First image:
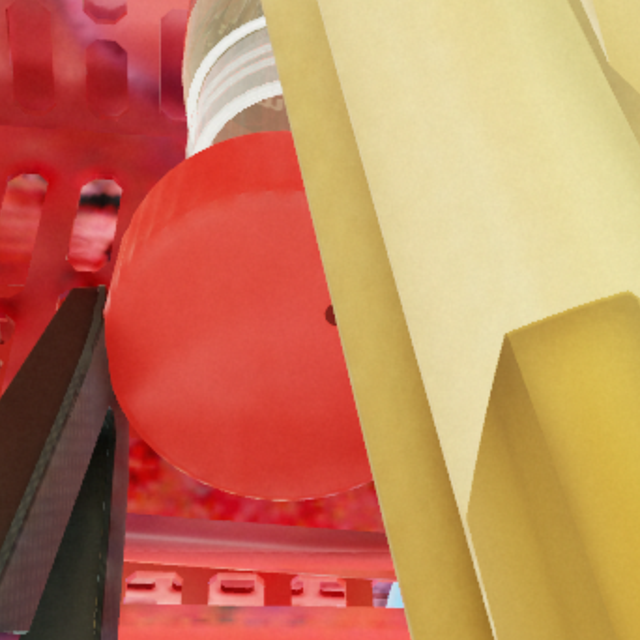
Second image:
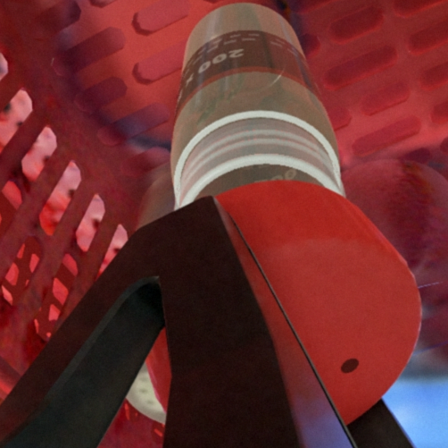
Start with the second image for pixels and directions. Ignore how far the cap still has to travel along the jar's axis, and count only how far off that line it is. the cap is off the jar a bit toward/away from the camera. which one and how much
toward, 3.3 mm

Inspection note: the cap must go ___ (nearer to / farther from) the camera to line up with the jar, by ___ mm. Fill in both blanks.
Farther from, 3.3 mm

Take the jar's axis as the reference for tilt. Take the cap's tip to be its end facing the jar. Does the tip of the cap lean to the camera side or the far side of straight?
It leans to the far side, by 7°.

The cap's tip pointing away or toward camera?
away

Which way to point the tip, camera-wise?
Toward the camera.

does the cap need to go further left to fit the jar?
no

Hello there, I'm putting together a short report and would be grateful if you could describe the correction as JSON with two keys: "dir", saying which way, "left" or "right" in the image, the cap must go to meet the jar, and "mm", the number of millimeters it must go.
{"dir": "right", "mm": 1.1}

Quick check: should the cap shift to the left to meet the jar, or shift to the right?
It should shift to the right.

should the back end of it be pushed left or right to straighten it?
left
